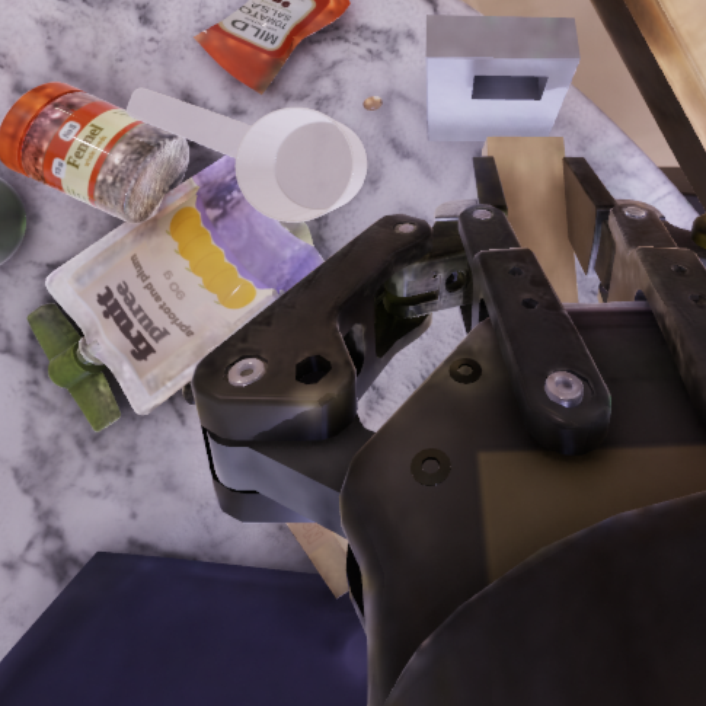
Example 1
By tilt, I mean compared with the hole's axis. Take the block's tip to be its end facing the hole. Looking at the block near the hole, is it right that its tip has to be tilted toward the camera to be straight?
No

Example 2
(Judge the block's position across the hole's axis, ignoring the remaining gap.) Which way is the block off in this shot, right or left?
It's off to the right.

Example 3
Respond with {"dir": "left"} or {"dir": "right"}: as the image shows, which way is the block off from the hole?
{"dir": "right"}

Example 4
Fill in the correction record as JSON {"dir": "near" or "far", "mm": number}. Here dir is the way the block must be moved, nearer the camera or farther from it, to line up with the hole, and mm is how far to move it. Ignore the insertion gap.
{"dir": "far", "mm": 1.6}

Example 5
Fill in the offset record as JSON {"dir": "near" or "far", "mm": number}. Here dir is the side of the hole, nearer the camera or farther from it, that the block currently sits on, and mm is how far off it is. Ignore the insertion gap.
{"dir": "near", "mm": 1.6}

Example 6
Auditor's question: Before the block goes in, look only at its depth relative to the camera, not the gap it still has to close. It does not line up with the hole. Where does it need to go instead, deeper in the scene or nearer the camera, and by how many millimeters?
Deeper in the scene, 1.6 mm
